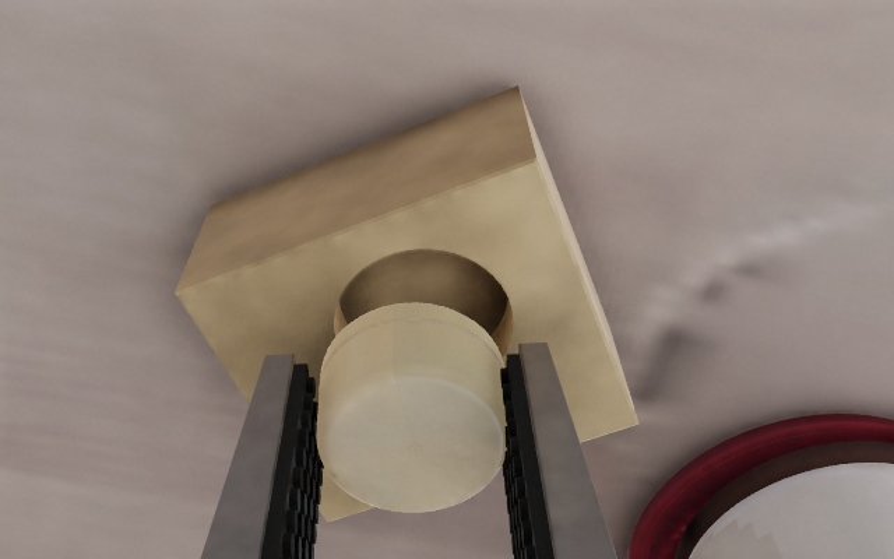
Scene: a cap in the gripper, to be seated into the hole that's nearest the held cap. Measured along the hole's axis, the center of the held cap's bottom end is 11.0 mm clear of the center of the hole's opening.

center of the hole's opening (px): (423, 327)
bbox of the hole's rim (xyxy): [334, 249, 513, 397]
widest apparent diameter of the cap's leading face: 184 px
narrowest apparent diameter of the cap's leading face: 146 px
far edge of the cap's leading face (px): (413, 447)
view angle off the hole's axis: 34°
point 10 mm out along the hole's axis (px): (424, 361)
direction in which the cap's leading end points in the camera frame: [-0.03, -0.52, 0.85]
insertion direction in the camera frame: [-0.03, -0.52, 0.85]
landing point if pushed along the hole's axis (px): (413, 338)
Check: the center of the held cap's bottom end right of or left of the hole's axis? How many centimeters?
left, 0.18 cm
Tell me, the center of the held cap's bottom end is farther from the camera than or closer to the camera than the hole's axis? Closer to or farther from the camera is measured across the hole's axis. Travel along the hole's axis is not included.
farther
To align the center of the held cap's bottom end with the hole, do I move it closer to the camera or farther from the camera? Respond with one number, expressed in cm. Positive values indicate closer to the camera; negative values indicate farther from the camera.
0.25
